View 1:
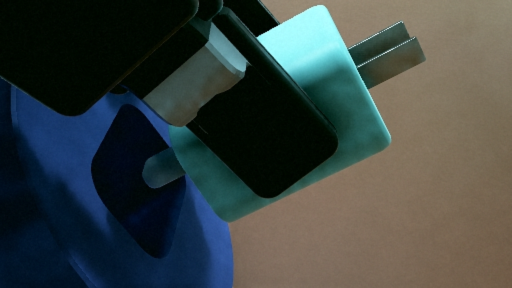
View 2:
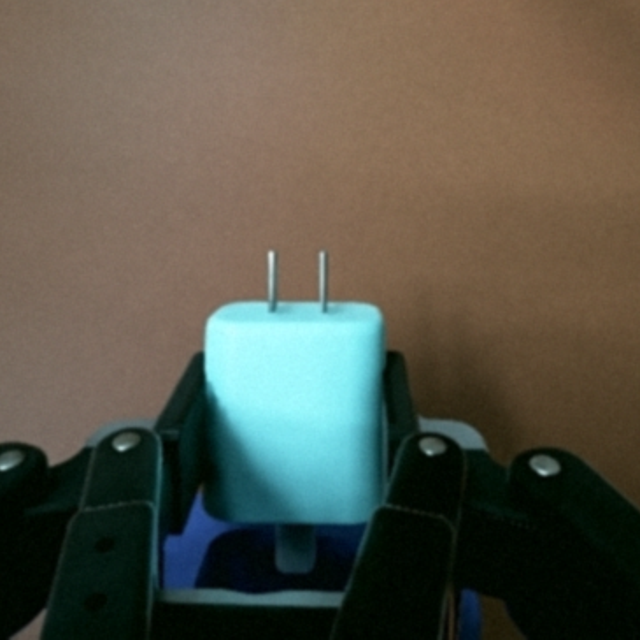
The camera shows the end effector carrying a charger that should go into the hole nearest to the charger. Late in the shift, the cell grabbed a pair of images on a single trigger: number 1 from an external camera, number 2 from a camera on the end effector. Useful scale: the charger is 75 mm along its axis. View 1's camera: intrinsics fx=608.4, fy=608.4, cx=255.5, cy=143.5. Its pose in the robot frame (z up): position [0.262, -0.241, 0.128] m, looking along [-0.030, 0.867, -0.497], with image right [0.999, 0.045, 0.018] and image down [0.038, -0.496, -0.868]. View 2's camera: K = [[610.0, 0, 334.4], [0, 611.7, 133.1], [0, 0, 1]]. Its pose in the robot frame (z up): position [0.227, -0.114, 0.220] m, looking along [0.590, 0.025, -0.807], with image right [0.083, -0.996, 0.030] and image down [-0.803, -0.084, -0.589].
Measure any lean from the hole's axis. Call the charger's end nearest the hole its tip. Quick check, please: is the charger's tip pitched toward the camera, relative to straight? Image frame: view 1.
Yes
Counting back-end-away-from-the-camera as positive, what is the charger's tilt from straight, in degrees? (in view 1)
5 degrees
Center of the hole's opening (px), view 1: (144, 176)
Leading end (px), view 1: (146, 176)
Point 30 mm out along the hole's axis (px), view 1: (242, 124)
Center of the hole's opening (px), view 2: (294, 572)
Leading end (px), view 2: (295, 569)
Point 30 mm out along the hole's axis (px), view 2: (305, 442)
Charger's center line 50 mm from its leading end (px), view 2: (297, 351)
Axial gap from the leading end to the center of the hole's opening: 1 mm
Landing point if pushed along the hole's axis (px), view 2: (294, 571)
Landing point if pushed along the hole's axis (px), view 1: (145, 177)
